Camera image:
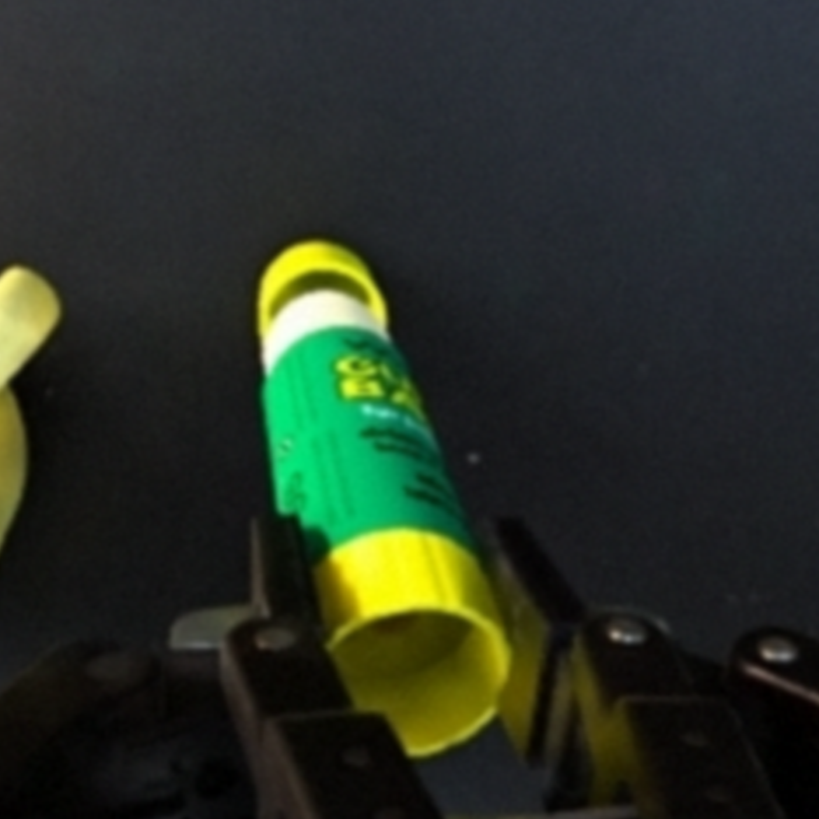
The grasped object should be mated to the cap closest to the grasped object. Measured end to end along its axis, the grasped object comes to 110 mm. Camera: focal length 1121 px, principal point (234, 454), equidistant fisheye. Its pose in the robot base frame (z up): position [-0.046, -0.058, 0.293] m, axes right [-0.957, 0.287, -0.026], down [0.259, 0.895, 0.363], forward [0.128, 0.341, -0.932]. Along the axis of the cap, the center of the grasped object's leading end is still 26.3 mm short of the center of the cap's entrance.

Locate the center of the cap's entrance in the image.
(323, 324)
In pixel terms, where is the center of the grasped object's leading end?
(324, 342)
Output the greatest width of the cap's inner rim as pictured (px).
113 px
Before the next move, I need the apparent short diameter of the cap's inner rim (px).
108 px
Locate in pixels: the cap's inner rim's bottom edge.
(321, 378)
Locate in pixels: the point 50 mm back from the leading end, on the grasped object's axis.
(354, 460)
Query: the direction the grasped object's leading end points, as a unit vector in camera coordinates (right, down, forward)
[-0.04, -0.51, 0.86]
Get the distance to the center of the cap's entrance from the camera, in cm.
27.3 cm
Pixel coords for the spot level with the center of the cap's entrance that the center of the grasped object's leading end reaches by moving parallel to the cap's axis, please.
(318, 313)
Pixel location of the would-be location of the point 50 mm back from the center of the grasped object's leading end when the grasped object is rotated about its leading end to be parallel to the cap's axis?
(338, 417)
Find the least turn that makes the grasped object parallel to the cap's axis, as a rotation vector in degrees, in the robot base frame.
[10, 1, 0]
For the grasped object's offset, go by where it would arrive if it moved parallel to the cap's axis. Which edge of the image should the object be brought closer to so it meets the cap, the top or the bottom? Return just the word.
bottom
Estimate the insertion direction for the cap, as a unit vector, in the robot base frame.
[0.00, 0.00, -1.00]
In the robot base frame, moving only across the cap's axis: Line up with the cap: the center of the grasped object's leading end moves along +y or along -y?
+y
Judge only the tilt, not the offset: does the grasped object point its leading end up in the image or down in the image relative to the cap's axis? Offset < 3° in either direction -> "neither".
Up
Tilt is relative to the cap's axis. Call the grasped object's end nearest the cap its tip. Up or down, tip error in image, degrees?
Up 10°
